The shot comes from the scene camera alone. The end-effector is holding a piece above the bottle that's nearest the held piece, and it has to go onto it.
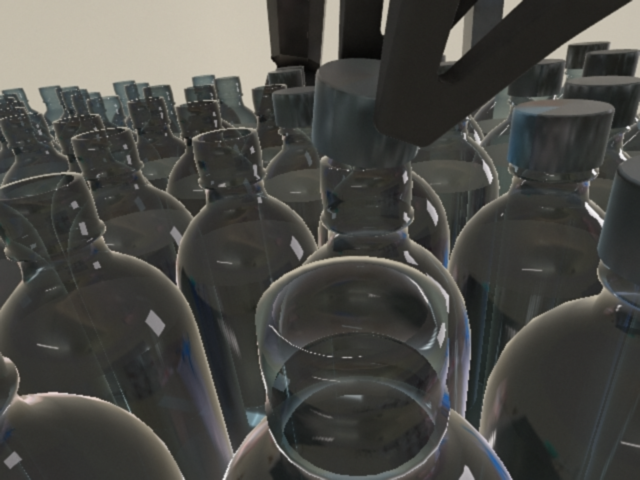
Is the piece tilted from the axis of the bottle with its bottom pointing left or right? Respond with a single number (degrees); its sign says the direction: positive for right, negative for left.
-11
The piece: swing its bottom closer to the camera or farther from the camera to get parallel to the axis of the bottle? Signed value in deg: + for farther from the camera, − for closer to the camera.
-12
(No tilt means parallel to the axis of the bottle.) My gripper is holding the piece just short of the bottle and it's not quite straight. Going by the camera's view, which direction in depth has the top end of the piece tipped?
Toward the camera
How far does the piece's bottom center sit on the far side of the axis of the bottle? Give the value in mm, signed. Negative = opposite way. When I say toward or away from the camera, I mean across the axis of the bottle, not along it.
-0.5
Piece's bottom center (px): (364, 141)
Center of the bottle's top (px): (364, 158)
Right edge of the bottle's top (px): (411, 155)
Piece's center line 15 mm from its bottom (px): (373, 84)
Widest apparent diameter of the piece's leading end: 107 px
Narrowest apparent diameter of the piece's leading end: 47 px
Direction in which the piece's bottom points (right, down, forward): [-0.08, 0.77, 0.63]
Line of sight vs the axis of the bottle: 74 degrees
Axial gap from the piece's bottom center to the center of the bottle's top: 4.6 mm
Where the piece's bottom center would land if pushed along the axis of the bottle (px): (365, 158)
